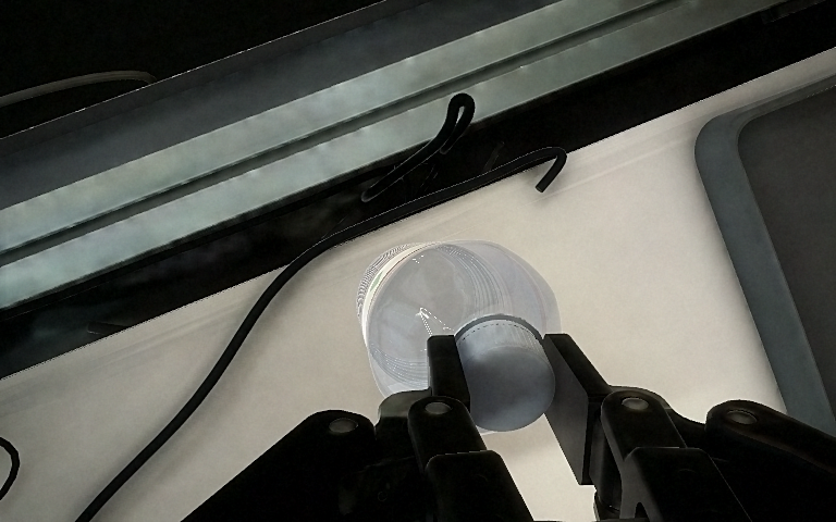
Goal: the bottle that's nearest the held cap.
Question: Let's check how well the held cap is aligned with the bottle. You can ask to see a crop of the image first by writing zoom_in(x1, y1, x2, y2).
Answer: zoom_in(420, 270, 600, 450)
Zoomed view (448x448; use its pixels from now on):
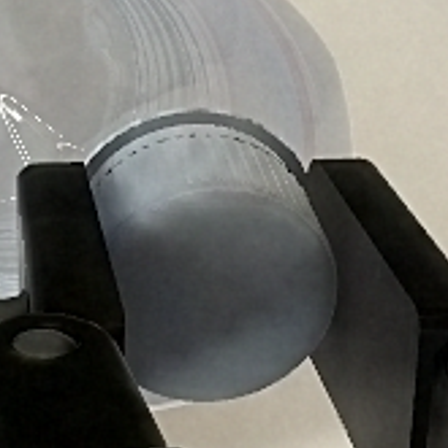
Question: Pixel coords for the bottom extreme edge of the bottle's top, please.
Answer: (173, 316)
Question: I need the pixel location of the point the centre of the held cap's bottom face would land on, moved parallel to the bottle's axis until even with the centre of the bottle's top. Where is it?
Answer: (174, 210)
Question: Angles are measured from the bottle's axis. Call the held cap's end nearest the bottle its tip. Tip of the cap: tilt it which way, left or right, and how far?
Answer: 4° to the left
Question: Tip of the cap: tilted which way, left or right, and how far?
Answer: 4° to the right
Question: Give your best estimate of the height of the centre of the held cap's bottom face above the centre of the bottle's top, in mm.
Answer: 5.7
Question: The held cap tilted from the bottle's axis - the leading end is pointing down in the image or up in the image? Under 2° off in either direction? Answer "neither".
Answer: up
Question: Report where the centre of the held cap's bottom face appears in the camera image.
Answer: (187, 218)
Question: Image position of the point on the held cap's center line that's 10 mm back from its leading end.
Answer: (202, 267)
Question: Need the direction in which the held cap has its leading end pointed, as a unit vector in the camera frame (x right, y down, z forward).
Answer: [-0.04, -0.36, 0.93]
